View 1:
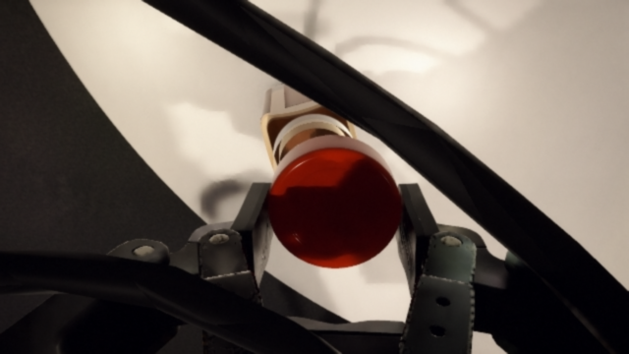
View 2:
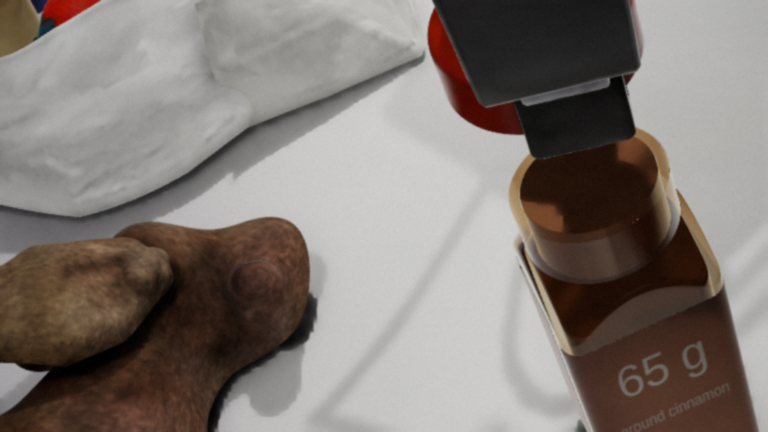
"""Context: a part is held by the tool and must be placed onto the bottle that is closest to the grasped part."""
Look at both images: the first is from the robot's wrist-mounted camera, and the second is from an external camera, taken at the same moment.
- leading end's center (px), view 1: (333,194)
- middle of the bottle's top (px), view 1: (317,165)
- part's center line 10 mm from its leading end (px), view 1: (333,206)
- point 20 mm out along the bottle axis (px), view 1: (320,182)
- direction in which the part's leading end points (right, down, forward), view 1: [0.01, -0.37, 0.93]
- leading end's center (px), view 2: (541,58)
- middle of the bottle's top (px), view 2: (587,179)
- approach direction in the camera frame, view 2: [0.33, 0.67, 0.67]
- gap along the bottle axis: 35.9 mm
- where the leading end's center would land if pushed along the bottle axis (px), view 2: (578,172)
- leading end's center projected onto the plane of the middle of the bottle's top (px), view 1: (324,161)
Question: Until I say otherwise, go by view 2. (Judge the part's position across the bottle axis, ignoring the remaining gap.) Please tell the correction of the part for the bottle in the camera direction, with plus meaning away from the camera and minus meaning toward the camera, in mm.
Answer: -3.3 mm
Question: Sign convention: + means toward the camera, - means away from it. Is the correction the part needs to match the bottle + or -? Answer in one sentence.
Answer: The correction is +.
